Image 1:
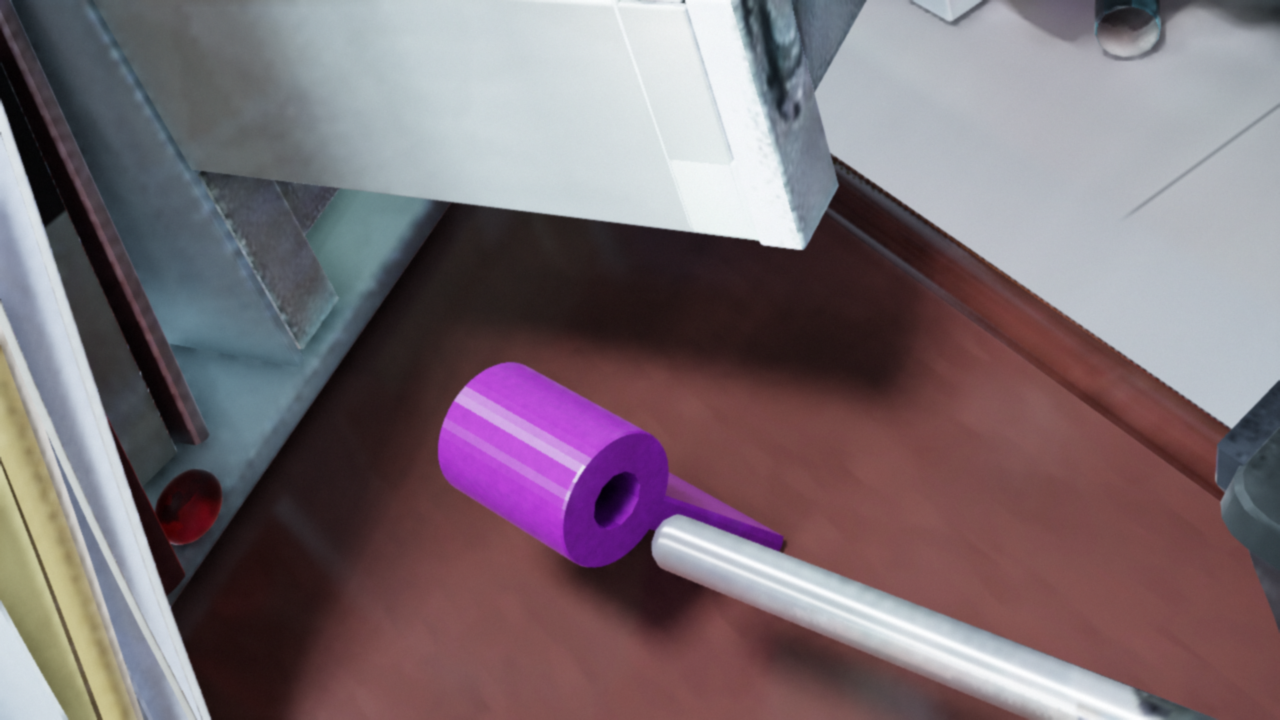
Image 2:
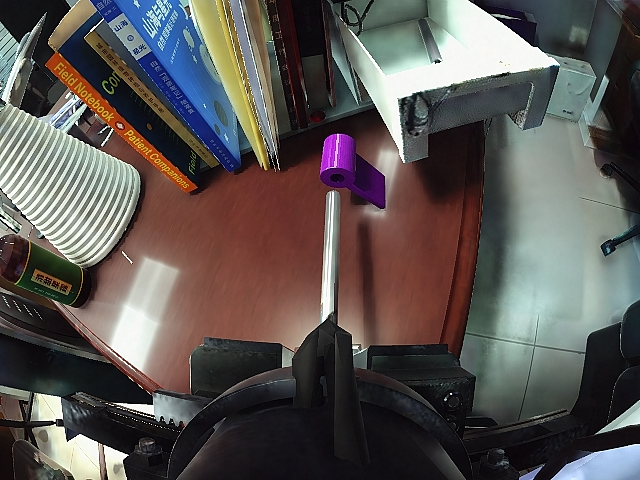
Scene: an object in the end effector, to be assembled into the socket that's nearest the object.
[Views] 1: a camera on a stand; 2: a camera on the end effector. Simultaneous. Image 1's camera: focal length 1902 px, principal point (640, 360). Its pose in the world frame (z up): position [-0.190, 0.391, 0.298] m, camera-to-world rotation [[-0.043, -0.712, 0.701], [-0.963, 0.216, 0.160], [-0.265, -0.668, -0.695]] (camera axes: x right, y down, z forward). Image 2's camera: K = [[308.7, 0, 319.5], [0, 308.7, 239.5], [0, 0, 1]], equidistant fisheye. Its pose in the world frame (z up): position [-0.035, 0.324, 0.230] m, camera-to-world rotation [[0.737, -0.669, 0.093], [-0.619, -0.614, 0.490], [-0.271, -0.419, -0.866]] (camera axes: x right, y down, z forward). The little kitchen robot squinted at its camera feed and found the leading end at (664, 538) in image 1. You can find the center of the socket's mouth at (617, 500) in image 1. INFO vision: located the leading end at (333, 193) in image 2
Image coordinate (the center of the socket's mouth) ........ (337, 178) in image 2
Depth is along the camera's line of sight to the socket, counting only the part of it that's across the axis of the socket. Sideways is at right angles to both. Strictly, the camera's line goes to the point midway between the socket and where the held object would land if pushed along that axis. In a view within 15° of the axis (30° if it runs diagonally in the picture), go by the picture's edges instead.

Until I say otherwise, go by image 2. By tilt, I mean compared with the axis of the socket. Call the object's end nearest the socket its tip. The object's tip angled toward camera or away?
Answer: away
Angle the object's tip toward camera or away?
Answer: toward
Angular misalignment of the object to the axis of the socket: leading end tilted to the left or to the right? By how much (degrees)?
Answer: 3° left
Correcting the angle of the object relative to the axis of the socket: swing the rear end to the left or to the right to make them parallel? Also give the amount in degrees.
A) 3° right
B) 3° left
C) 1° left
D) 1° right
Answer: B
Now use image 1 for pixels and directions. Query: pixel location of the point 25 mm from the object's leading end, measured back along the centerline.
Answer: (776, 583)
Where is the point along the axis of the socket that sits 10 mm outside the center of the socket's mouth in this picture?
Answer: (657, 524)
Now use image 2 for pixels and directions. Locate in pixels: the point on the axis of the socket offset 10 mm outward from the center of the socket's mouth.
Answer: (336, 189)
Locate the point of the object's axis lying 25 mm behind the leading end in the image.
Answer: (332, 221)
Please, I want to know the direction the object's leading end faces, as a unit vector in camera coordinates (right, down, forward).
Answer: [0.05, -0.85, 0.53]
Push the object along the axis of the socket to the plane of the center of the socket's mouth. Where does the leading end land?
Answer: (334, 178)
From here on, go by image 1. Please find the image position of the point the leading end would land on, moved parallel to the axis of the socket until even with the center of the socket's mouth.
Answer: (609, 506)
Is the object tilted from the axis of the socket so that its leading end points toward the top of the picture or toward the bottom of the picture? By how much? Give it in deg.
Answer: 7° down
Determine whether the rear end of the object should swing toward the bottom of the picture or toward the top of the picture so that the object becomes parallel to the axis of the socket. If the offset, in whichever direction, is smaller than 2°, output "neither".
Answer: Down
